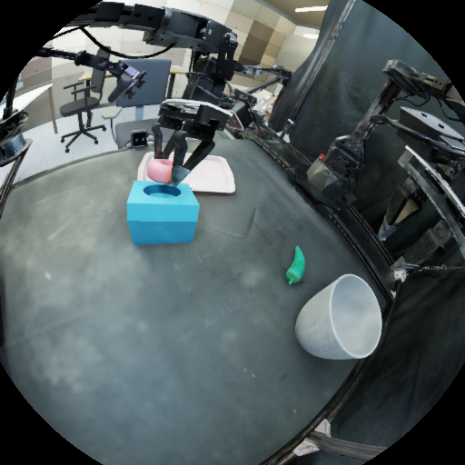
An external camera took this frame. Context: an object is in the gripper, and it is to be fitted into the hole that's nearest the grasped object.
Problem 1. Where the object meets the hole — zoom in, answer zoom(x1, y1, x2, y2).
zoom(120, 130, 220, 230)
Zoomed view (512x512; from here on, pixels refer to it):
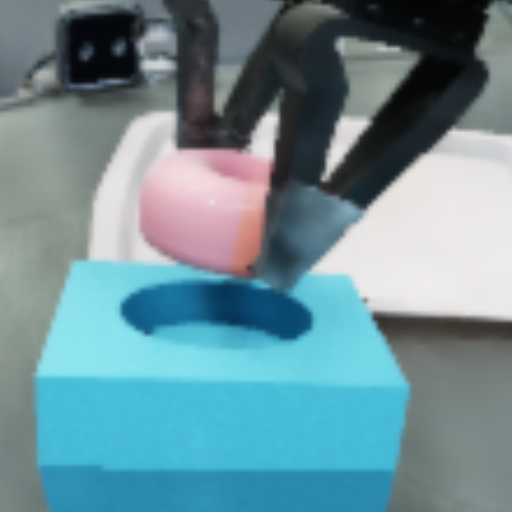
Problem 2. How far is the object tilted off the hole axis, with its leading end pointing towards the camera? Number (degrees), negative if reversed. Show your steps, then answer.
If it were straight, the object would be seen about 74° from end-on
It's seen about 71° from end-on
Its back end leans 74 - 71 = 3° towards the camera, so its leading end points away from the camera
=> -3
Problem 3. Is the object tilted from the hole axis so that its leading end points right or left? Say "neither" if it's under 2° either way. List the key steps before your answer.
Leading end at [225, 250]
20 mm back along its center line: [239, 189]
If it were straight, that would be at [233, 187]
The difference has a component of 6.6 px right
At about 3.29 px/mm, that's 6.6 / 3.29 = 2.0 mm
Its back end leans asin(2.0 / 20) = 6° that way, so its leading end points left
=> left
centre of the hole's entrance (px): [217, 311]
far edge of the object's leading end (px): [228, 225]
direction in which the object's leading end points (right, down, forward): [-0.34, 0.81, 0.48]
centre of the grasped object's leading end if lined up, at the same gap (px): [223, 250]
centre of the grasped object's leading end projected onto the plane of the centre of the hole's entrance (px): [219, 311]
